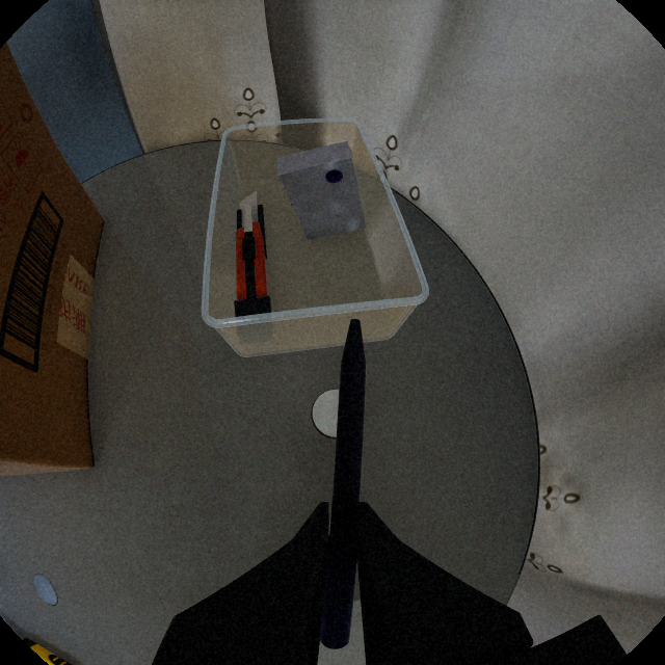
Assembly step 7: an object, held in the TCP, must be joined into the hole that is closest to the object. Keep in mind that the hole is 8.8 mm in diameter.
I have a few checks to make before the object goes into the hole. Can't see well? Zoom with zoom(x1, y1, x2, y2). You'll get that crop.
zoom(180, 120, 510, 450)
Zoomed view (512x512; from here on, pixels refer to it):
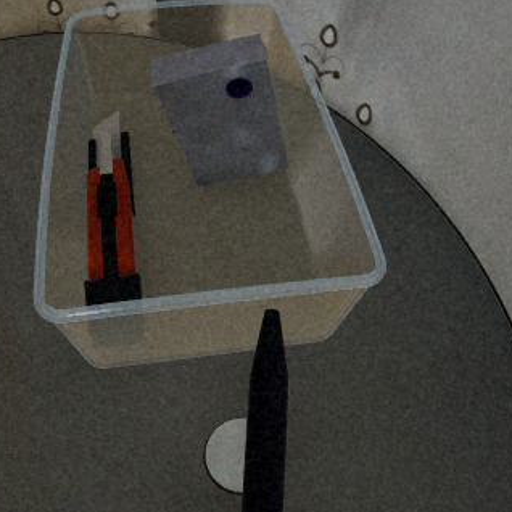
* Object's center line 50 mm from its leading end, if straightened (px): (296, 503)

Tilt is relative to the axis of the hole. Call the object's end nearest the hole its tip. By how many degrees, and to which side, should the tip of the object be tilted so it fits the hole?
9° to the left

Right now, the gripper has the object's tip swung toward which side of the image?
Right
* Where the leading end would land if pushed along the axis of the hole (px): (237, 85)

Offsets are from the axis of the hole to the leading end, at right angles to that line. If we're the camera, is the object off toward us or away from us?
toward us

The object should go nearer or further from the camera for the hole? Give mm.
Further, 2 mm.
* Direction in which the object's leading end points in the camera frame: [0.06, -0.93, 0.36]

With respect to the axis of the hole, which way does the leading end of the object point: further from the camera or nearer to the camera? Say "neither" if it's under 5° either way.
neither
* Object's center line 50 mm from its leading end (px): (262, 504)
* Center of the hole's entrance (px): (239, 88)
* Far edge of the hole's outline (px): (240, 97)
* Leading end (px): (272, 308)
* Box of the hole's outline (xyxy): [227, 79, 250, 97]
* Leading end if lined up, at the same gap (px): (273, 311)
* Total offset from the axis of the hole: 2 mm
